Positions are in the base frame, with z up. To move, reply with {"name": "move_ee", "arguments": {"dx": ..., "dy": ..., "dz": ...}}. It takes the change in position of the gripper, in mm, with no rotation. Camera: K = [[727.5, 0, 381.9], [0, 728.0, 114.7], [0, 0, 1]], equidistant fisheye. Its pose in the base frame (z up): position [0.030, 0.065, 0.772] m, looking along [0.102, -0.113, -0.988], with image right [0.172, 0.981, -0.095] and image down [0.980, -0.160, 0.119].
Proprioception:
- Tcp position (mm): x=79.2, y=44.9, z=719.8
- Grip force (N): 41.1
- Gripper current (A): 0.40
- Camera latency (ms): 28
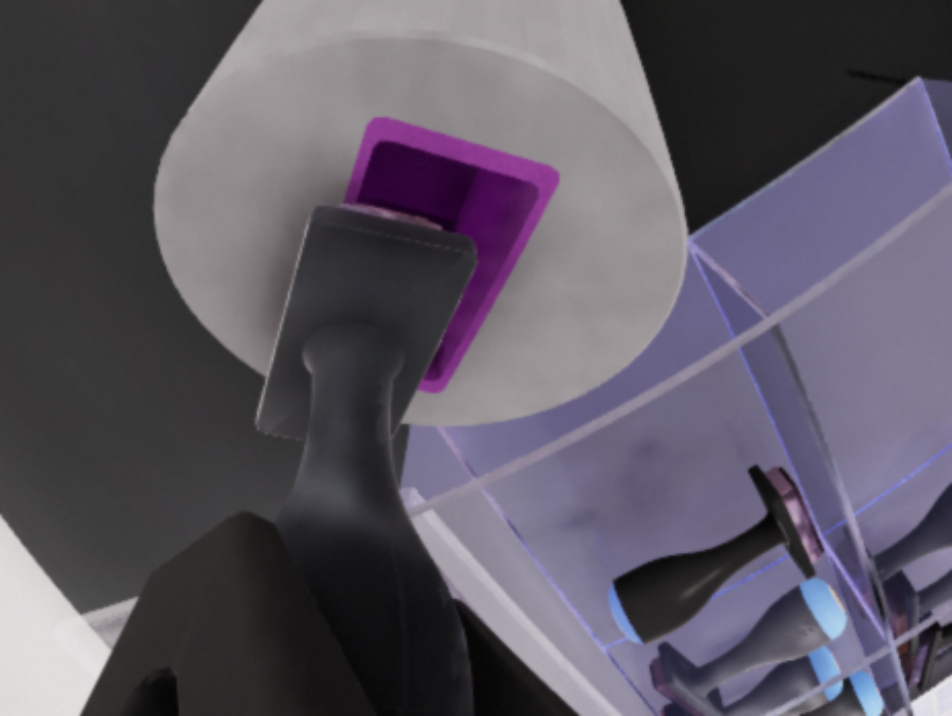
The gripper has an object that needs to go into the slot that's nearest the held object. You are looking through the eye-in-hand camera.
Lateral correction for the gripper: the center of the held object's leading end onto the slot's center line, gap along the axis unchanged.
{"name": "move_ee", "arguments": {"dx": -1.7, "dy": 7.3, "dz": 1.9}}

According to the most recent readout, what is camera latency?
28 ms
